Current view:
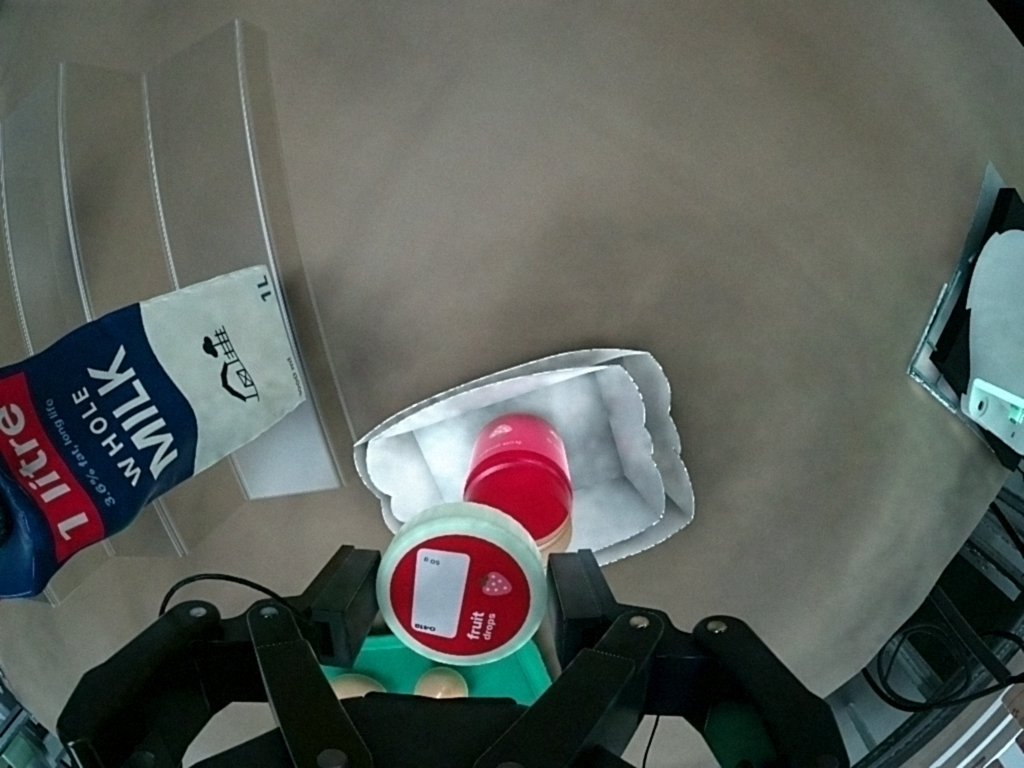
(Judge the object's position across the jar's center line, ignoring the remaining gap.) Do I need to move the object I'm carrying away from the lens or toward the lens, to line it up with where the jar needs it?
I need to move it away from the lens.
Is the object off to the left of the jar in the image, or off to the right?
It's off to the left.
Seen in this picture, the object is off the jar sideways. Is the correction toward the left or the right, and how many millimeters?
Toward the right, 19 mm
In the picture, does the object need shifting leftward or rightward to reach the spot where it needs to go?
It needs shifting rightward.
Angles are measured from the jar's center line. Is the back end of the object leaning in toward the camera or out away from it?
toward
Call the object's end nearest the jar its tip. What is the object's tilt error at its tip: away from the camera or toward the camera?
The tip is off by 14.5° away from the camera.
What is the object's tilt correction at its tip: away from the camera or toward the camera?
The tip needs 14.5° toward the camera.
